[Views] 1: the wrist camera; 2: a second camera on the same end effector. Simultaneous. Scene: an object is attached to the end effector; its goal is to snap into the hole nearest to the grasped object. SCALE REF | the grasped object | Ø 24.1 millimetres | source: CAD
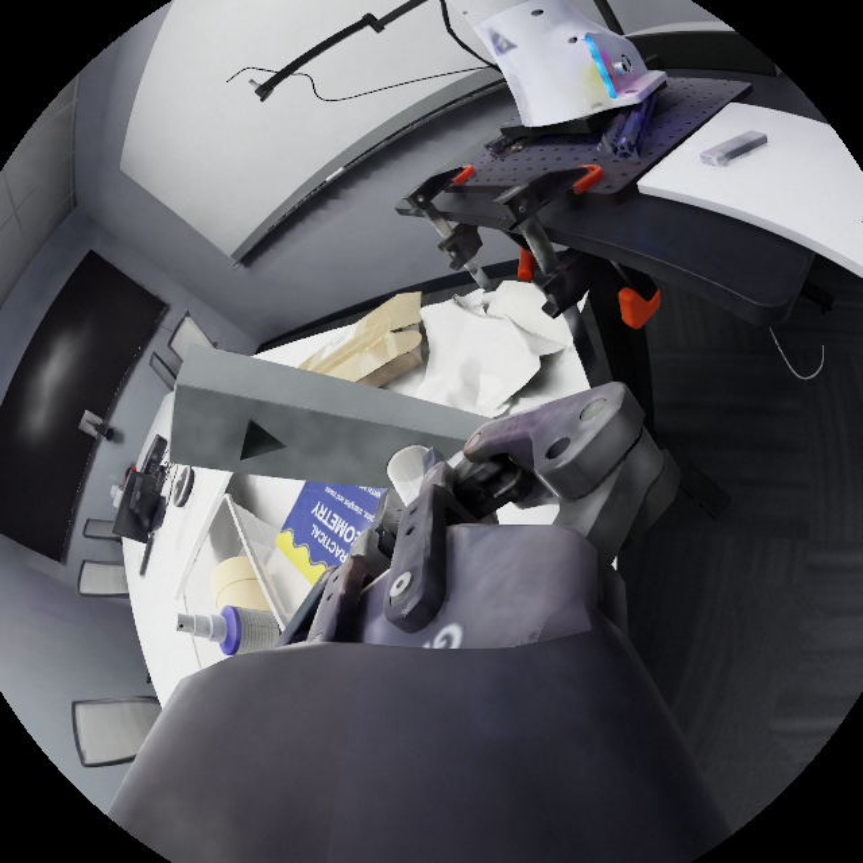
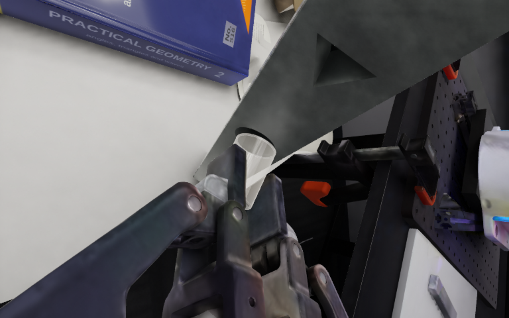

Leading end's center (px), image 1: (410, 464)
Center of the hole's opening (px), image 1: (409, 463)
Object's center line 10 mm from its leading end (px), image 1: (417, 477)
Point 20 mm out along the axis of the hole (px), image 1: (425, 491)
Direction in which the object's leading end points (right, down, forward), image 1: [-0.40, -0.55, 0.74]
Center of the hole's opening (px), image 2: (254, 141)
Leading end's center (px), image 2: (255, 146)
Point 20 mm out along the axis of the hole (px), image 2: (238, 170)
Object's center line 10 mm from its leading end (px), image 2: (249, 160)
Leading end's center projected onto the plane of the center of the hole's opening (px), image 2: (258, 141)
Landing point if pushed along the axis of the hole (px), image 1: (408, 461)
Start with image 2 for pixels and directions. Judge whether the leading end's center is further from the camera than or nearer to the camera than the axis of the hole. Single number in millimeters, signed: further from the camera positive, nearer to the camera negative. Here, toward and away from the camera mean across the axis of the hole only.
-1.4
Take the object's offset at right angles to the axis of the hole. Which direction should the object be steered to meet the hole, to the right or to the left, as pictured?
It should be steered to the left.
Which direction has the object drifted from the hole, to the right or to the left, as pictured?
It has drifted to the right.
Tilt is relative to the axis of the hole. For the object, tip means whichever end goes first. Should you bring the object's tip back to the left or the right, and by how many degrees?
The right, 3°
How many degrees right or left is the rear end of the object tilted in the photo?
3° right.
